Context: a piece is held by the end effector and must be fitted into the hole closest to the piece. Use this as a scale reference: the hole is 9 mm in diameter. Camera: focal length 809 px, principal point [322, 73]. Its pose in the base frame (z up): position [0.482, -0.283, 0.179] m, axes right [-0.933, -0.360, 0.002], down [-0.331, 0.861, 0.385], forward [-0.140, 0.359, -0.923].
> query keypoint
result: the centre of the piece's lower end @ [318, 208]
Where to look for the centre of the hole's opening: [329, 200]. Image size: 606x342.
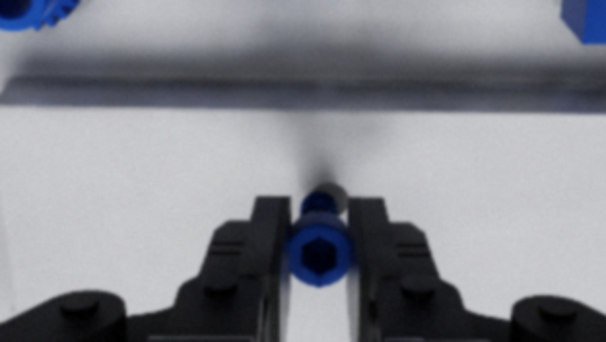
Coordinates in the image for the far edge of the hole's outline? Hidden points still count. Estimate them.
[329, 217]
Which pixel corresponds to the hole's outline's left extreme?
[309, 200]
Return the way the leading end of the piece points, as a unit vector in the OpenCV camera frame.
[-0.01, -0.16, 0.99]
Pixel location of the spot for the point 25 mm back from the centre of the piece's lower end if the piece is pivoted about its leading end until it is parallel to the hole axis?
[318, 277]
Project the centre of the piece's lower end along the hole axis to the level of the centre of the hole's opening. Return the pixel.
[318, 200]
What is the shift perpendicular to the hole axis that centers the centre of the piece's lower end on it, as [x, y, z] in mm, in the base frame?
[-2.2, -0.9, 0.0]
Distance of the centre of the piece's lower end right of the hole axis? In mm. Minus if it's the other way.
-2.4
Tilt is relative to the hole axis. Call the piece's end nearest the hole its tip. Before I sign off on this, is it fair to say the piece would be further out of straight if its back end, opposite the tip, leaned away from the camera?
No
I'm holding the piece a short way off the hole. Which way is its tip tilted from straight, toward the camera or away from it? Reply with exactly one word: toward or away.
away
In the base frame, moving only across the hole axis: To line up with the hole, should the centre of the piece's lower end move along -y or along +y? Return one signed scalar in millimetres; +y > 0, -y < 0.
-0.9
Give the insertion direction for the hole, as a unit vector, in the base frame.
[0.00, 0.00, -1.00]
